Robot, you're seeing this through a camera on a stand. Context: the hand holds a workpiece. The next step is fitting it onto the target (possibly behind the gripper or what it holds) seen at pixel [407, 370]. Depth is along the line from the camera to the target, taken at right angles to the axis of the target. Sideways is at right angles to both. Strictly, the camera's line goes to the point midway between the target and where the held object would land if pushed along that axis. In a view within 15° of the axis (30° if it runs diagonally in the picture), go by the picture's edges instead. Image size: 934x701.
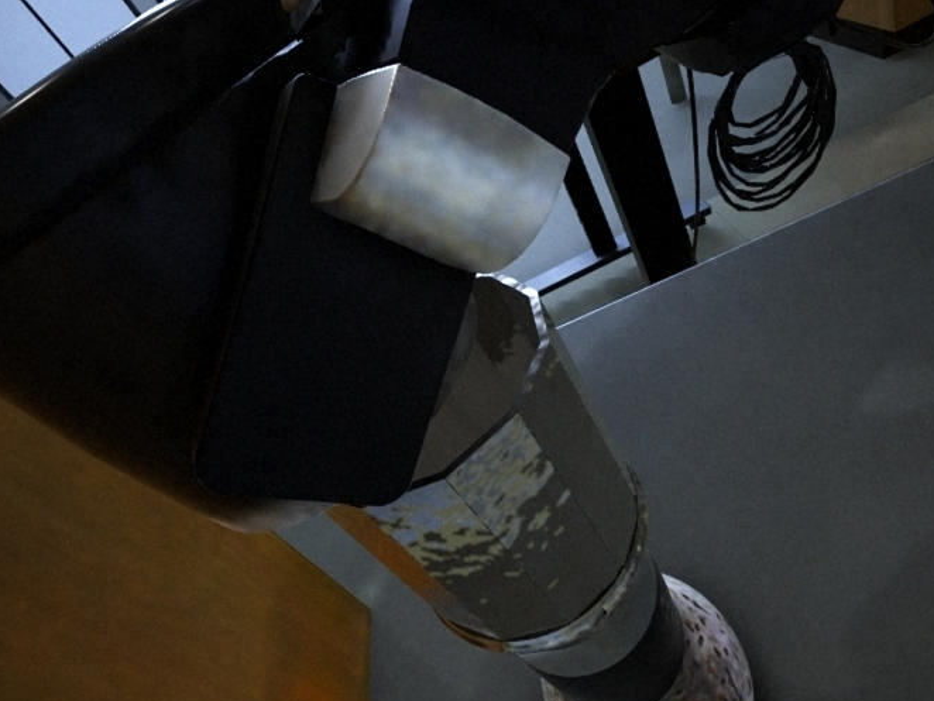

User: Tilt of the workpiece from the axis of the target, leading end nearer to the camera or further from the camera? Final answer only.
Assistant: Nearer
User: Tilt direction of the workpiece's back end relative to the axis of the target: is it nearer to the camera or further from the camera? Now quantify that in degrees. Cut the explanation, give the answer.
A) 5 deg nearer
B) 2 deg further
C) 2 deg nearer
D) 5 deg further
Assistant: D
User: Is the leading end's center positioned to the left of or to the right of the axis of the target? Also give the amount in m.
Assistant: Left, 0.010 m
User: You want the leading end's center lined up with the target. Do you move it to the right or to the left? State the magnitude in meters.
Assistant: Right, 0.010 m
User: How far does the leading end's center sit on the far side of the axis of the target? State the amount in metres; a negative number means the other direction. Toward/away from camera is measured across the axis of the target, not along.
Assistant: -0.001
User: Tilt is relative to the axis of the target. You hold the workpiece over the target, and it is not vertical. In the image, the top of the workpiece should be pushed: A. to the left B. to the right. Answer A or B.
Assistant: B
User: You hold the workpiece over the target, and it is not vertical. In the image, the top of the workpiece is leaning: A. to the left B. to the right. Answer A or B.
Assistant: A
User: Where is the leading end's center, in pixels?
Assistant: [340, 387]
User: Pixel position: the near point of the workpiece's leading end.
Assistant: [394, 469]
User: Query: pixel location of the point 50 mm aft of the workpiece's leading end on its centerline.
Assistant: [75, 109]
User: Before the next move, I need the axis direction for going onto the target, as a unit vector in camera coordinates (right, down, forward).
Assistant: [0.46, 0.69, 0.56]
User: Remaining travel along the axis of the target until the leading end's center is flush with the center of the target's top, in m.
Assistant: 0.006 m
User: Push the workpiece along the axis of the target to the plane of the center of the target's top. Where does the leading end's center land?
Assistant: [361, 411]
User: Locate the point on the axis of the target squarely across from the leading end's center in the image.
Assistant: [388, 345]
